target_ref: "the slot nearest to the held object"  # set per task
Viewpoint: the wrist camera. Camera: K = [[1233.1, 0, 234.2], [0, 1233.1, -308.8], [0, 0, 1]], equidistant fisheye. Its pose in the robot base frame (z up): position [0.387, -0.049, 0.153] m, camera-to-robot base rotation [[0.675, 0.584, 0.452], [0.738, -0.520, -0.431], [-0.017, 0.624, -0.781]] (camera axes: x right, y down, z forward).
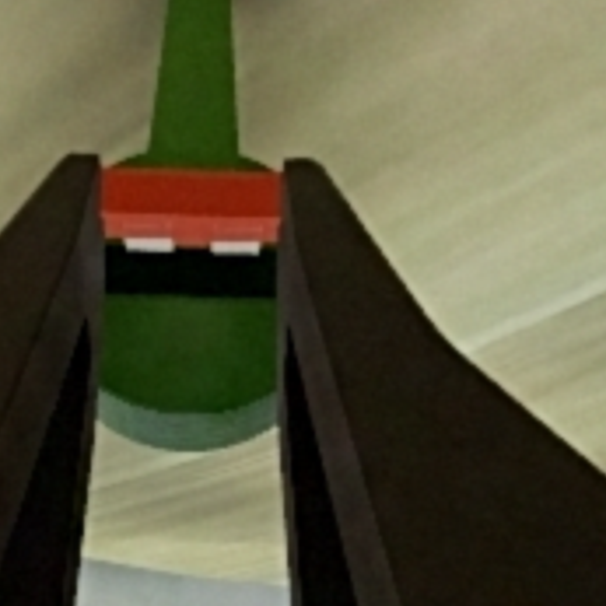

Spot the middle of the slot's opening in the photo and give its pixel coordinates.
(189, 272)

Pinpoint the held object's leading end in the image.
(192, 249)

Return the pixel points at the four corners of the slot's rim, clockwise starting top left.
(98, 244), (281, 250), (282, 297), (94, 292)

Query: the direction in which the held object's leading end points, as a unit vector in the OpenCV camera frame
[-0.02, 0.66, 0.75]

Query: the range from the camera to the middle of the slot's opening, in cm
13.6 cm

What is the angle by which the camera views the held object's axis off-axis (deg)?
16°

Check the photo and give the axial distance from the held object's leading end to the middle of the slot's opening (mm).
6 mm

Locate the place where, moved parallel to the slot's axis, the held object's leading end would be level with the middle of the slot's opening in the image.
(193, 274)

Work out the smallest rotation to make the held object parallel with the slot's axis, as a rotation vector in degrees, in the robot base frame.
[-7, -7, 0]

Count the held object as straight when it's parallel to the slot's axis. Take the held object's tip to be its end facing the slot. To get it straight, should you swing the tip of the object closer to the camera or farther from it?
closer

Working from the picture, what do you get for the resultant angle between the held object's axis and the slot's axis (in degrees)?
10°
